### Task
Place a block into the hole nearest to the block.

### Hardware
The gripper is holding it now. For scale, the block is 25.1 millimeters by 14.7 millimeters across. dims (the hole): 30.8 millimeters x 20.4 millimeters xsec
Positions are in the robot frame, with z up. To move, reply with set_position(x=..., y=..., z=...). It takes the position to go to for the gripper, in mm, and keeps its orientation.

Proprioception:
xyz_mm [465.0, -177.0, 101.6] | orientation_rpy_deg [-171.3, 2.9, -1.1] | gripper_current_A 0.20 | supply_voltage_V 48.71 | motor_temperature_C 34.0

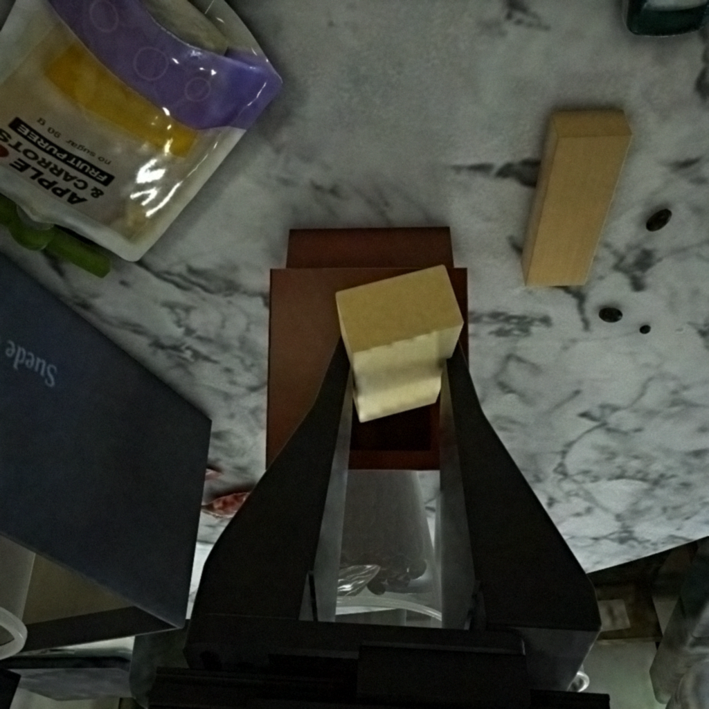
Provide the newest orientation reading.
[-171.3, 2.9, -1.1]
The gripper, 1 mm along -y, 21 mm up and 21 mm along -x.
set_position(x=444.0, y=-178.0, z=122.6)
